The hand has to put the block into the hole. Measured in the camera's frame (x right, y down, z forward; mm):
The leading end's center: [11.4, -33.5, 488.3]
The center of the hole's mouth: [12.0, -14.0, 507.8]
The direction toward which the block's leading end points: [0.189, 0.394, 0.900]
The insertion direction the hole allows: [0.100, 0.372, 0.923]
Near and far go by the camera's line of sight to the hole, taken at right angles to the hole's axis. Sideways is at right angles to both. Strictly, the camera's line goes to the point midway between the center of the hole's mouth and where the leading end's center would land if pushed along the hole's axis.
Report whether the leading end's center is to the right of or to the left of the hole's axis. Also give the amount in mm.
right, 3.7 mm

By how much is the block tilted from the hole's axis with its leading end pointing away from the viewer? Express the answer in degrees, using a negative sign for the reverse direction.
-2

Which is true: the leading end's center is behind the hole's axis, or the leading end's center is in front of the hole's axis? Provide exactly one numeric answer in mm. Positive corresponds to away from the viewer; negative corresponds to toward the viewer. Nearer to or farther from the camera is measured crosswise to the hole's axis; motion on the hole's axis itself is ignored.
10.4

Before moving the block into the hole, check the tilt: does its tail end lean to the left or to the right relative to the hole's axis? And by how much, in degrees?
left, 5 degrees
